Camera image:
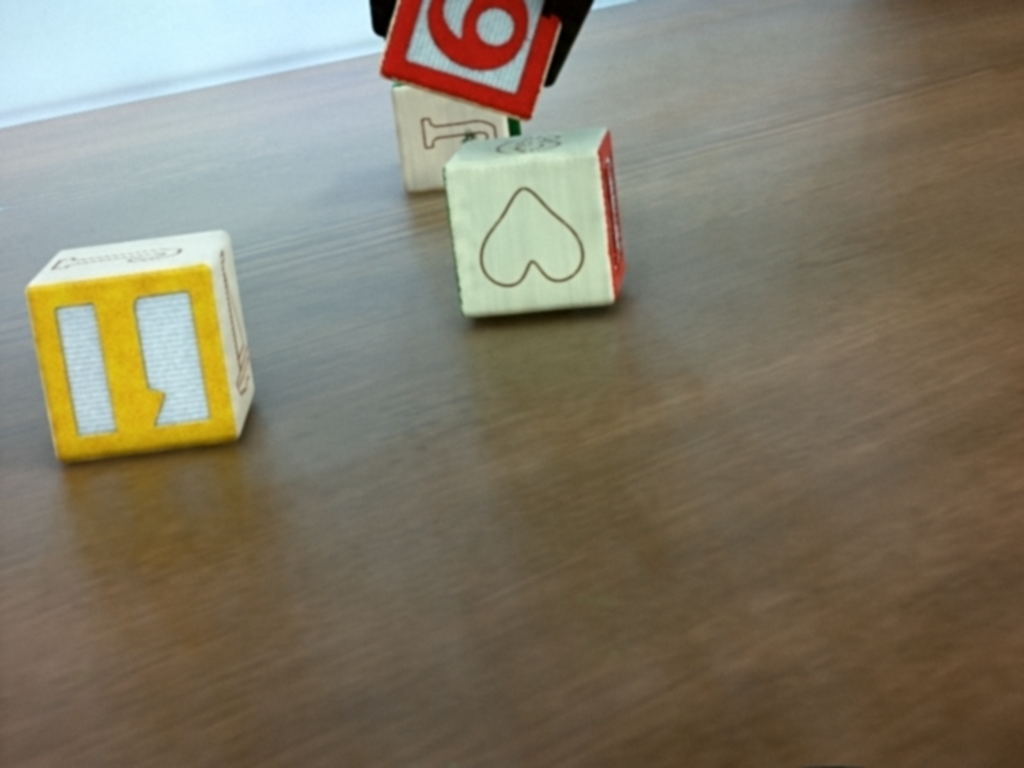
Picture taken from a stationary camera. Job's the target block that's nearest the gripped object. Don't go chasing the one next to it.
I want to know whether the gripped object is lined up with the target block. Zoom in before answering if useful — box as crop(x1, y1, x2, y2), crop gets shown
crop(130, 0, 710, 580)
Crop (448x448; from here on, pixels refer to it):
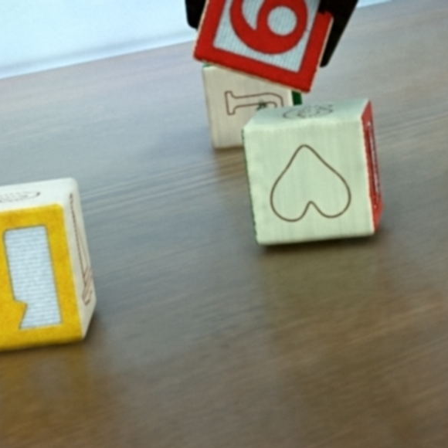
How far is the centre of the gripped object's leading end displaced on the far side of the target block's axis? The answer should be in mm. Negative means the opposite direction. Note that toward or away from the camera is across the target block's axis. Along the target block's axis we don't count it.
-2
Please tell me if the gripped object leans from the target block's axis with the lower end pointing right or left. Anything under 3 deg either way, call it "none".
left
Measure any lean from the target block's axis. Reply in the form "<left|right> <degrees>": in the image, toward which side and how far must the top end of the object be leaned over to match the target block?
left 24
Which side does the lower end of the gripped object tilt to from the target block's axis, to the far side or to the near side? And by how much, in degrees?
near side, 7 deg
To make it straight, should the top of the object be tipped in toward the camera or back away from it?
It should be tipped 7 degrees in toward the camera.
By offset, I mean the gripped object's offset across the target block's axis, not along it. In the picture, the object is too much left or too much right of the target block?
Too much left
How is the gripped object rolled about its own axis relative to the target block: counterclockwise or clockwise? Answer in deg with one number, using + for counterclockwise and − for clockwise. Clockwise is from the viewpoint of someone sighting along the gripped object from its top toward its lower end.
10
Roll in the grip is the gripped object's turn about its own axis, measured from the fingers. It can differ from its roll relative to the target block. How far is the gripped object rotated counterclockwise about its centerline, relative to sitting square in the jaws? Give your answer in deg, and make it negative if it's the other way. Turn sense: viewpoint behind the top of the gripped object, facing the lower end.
9
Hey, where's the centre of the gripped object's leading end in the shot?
(248, 76)
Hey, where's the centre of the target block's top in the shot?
(307, 111)
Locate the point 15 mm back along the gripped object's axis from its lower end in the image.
(265, 18)
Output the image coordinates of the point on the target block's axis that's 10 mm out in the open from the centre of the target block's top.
(302, 72)
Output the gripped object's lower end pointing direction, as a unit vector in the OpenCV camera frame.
[-0.29, 0.95, 0.12]
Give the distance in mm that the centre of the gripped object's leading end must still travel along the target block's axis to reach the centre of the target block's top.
11 mm
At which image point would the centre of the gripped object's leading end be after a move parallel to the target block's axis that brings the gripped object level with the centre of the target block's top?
(253, 119)
